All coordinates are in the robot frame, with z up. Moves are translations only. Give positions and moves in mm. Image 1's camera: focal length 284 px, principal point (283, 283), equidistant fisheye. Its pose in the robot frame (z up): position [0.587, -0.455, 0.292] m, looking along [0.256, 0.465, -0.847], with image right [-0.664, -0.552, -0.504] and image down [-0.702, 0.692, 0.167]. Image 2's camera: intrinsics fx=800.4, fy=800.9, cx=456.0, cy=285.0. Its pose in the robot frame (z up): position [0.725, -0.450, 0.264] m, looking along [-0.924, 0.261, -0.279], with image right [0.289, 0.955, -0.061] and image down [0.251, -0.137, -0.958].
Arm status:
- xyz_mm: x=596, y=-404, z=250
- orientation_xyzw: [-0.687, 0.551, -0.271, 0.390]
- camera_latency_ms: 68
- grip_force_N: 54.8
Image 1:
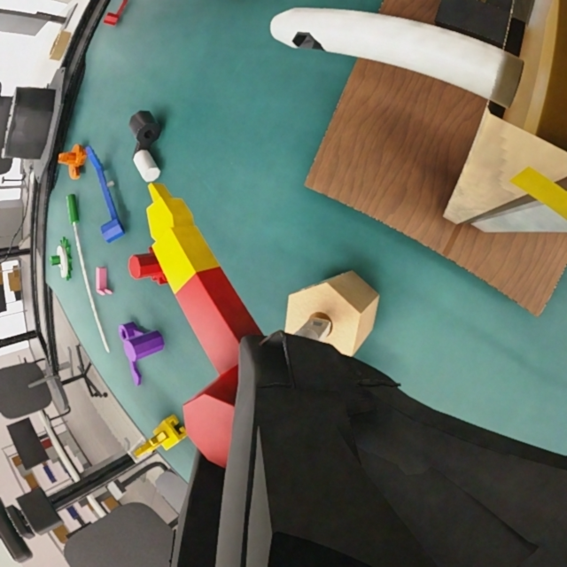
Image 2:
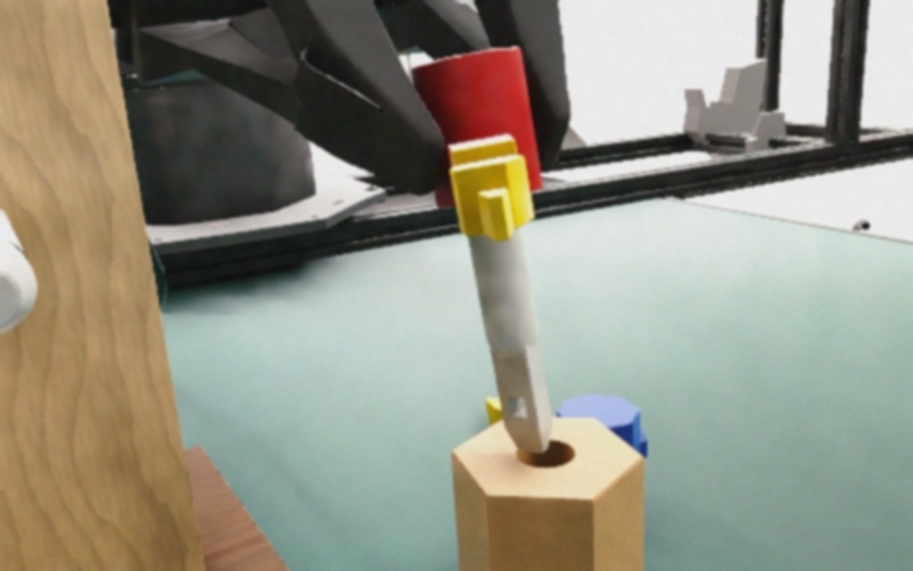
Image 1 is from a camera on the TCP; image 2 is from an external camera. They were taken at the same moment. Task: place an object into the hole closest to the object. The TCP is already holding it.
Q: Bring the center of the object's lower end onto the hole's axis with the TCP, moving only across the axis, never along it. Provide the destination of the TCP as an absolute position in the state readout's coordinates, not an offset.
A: x=596, y=-401, z=250
